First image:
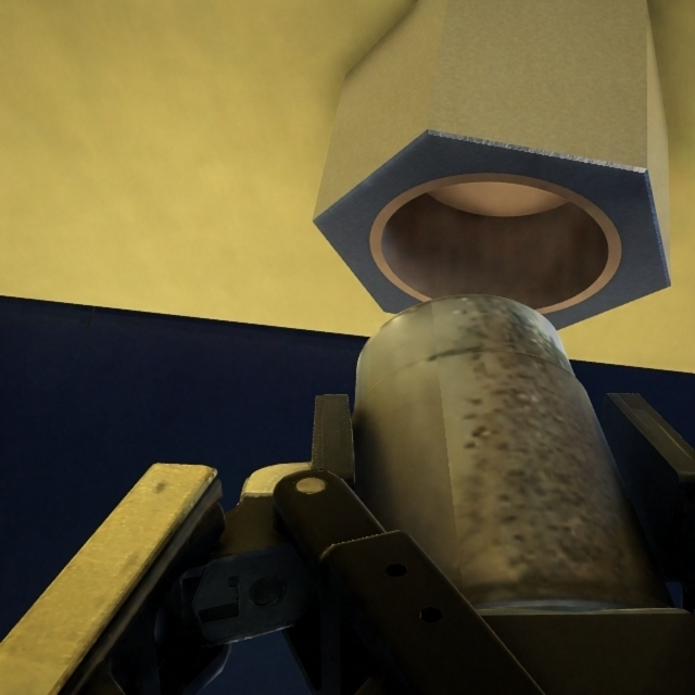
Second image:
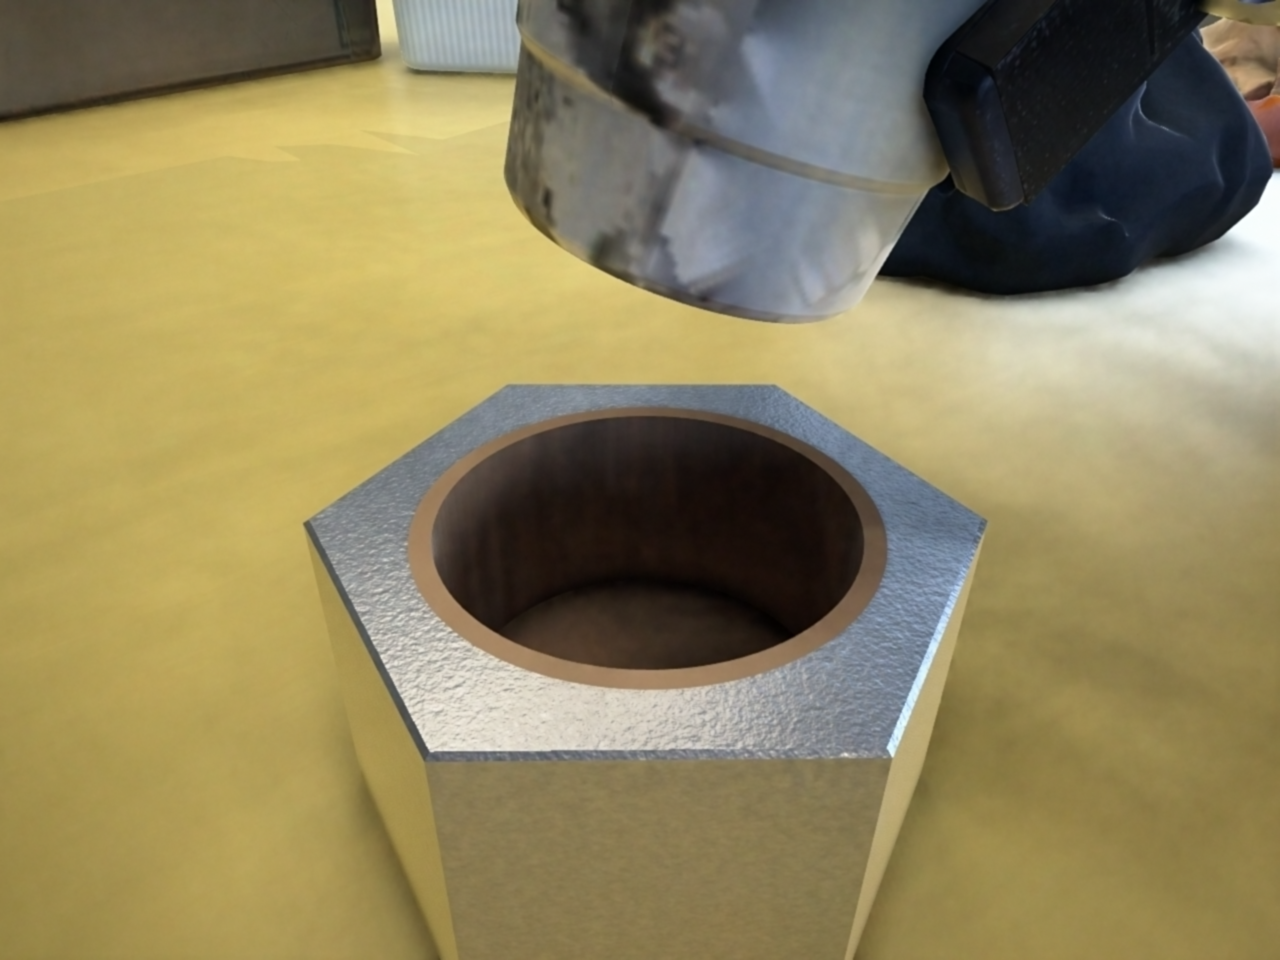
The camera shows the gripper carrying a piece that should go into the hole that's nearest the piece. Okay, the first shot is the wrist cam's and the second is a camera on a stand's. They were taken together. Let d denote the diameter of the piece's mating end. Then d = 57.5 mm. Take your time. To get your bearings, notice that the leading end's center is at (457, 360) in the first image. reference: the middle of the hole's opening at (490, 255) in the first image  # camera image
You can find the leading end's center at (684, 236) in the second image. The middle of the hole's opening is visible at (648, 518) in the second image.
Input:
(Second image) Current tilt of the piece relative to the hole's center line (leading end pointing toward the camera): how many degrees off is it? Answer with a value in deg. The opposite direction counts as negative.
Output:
0
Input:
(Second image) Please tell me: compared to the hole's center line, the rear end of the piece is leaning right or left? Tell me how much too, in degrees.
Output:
right, 17°
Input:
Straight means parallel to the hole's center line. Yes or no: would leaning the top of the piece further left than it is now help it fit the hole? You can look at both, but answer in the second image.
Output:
yes
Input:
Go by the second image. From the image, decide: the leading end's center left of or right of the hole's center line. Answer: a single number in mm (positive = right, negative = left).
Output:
+3.8
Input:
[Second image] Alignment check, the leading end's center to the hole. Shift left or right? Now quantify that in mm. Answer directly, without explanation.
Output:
left, 3.8 mm
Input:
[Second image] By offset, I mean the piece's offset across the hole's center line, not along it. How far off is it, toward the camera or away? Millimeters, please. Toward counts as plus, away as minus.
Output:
-11.0 mm
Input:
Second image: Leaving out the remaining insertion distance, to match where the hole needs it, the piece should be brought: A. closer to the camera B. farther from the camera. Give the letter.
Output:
A
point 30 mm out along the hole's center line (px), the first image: (481, 353)
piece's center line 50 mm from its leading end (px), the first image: (486, 559)
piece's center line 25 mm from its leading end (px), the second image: (754, 38)
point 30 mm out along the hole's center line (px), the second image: (652, 324)
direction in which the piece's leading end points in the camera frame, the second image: [-0.30, 0.79, 0.54]
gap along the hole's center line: 37.7 mm
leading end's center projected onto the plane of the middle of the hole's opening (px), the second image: (675, 477)
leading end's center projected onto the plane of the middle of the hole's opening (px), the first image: (472, 231)
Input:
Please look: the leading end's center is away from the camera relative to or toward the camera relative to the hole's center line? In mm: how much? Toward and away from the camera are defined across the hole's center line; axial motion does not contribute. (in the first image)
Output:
toward, 10.2 mm
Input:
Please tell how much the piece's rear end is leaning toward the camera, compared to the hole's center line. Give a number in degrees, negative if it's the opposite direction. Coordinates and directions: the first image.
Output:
+12
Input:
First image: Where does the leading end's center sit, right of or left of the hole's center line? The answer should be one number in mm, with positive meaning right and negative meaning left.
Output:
-5.5
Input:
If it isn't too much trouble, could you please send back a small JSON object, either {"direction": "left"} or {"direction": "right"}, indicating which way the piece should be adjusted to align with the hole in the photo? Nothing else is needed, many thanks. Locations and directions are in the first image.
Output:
{"direction": "right"}
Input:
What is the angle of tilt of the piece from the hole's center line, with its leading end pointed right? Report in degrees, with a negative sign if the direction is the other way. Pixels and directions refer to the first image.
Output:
-12
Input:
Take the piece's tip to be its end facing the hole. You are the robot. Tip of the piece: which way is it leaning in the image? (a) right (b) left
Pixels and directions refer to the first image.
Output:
b
